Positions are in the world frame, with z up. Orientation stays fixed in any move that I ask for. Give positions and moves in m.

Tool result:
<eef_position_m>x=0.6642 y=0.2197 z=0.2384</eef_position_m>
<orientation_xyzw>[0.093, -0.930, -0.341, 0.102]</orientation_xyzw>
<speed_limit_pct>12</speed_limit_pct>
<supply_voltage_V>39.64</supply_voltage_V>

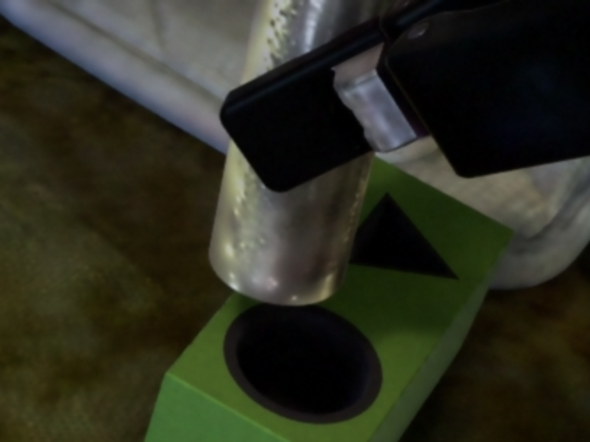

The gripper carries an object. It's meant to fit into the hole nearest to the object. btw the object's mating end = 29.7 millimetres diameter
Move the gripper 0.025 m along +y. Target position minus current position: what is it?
x=0.0000 y=0.0250 z=0.0000
